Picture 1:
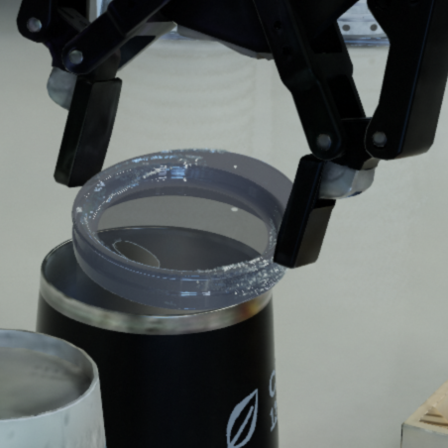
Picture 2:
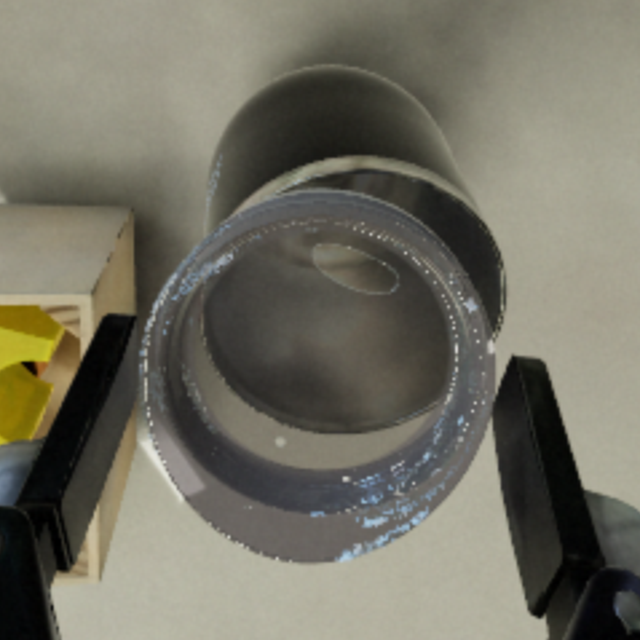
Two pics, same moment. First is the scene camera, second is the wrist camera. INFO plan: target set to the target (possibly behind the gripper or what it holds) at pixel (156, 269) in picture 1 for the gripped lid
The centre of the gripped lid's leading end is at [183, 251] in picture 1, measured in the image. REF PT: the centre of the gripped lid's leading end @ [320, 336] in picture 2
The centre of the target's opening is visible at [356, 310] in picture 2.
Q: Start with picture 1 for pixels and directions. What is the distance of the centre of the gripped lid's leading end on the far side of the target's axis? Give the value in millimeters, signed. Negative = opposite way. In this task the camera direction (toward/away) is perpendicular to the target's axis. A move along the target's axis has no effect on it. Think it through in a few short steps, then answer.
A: Picture 1: leading end at [183, 251], target at [156, 269]
Picture 2: leading end at [320, 336], target at [356, 310]
Let g be the gap along the axis, d the offset away from picture 1's camera, and s the offset to the right in picture 1
s ≈ 8.9 mm
In picture 1 it looks 6.3 mm out along the axis: 0.92 g + 0.39 d = 6.3
In picture 2 it looks 3.9 mm out along the axis: 0.61 g + 0.77 d + 0.18 s = 3.9
Solving: g = 8.4 mm, d = -3.7 mm
Answer: -3.7
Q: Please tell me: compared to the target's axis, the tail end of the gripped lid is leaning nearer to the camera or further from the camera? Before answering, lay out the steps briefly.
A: Leading end at [183, 251]
10 mm back along its center line: [184, 226]
If it were straight, that would be at [183, 224]
The difference has a component of 2.0 px nearer to the camera
At about 1.12 px/mm, that's 2.0 / 1.12 = 1.8 mm
Its tail end leans asin(1.8 / 10) = 10° that way, so its leading end points further from the camera
Answer: nearer
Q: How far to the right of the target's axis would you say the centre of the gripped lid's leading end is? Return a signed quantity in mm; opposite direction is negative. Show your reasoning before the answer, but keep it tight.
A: Leading end at [183, 251], target at [156, 269]
Gap along the axis ≈ 8.5 mm
Pushed straight in, it lands at [182, 274]
Its miss has a component of 26.2 px to the right
Scale that way ≈ 2.94 px/mm
Offset = 26.2 / 2.94 = 8.9 mm
Answer: 8.9
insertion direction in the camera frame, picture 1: [-0.02, 0.93, 0.37]
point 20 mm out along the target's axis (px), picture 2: [367, 368]
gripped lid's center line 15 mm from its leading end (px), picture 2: [318, 374]
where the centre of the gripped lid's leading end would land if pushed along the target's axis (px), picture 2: [318, 313]
